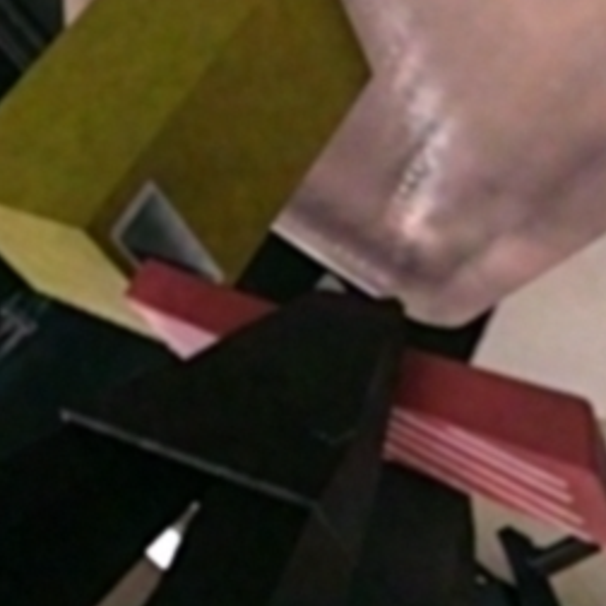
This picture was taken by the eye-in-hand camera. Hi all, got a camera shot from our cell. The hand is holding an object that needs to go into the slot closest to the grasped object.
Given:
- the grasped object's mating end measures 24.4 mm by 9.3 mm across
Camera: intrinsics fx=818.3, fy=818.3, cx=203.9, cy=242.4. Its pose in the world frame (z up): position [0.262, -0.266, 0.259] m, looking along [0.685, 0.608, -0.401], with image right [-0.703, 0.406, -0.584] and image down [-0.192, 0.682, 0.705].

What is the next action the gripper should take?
Move the object 10.0 mm up in the image and 4.6 mm away from the camera. Then slide it straight in.

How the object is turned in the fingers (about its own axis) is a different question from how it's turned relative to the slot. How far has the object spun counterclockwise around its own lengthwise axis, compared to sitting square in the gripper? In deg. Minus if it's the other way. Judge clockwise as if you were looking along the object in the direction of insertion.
+7

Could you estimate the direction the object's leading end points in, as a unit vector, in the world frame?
[1.00, 0.01, -0.01]

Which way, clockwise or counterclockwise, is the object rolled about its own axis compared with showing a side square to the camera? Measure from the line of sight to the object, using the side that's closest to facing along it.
clockwise

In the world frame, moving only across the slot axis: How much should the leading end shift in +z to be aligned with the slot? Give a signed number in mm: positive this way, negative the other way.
-11.0
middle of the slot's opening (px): [170, 257]
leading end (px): [168, 312]
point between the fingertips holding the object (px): [422, 357]
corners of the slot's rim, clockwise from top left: [153, 190], [217, 274], [186, 318], [117, 238]
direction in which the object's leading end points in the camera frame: [-0.69, -0.20, 0.69]

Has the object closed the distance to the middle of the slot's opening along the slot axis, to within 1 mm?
no
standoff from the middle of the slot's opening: 8.7 mm
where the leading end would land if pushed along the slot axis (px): [137, 301]
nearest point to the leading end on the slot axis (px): [202, 266]
